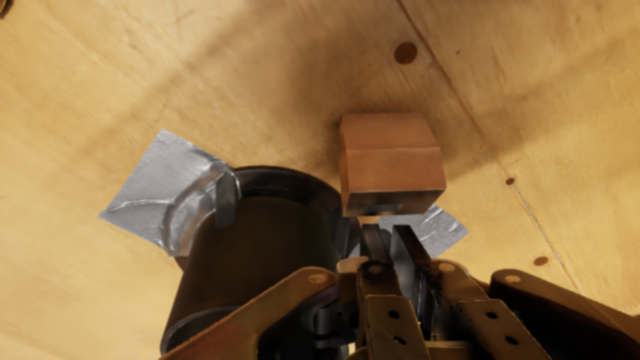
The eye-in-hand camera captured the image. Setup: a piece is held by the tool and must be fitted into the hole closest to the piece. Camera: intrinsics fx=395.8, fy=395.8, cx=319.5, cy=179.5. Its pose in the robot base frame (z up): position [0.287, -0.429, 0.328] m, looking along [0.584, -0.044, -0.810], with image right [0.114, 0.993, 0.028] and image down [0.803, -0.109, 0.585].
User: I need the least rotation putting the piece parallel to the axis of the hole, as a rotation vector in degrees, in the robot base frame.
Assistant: [-3, -1, 2]
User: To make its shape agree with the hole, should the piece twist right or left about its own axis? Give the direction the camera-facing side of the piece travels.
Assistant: Left
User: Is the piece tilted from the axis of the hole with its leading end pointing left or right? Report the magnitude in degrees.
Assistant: Right, 3 degrees
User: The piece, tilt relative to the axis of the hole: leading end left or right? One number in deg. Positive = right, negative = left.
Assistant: +3
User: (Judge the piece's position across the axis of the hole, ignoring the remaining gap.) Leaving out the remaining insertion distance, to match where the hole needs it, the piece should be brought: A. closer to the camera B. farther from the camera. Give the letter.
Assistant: A
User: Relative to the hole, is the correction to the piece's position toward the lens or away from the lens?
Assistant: Toward the lens
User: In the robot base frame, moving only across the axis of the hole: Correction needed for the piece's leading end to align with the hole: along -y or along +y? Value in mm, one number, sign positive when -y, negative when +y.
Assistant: 0
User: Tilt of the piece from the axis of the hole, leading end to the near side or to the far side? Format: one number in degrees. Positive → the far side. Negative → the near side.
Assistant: 0
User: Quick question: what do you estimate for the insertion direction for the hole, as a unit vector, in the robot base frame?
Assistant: [-0.53, 0.04, -0.85]
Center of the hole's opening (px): (381, 208)
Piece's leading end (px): (380, 229)
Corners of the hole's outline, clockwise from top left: (363, 205), (402, 204), (398, 211), (360, 212)
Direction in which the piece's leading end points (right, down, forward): [0.01, -0.93, 0.37]
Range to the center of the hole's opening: 16.6 cm
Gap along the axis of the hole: 5 mm
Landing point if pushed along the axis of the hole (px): (379, 218)
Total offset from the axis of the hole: 14 mm
